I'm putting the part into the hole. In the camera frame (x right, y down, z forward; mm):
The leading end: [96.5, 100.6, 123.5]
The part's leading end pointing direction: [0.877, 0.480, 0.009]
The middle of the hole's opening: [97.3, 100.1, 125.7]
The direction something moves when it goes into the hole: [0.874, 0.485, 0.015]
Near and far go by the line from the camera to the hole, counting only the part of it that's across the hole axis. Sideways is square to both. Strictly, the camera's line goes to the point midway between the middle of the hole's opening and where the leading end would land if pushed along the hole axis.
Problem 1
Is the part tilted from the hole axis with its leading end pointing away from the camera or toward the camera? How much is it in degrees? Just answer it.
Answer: 0°

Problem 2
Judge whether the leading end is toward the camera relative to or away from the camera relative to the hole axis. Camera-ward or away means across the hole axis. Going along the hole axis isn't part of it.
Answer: toward

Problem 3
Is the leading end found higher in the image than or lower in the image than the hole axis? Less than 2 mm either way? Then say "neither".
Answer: neither
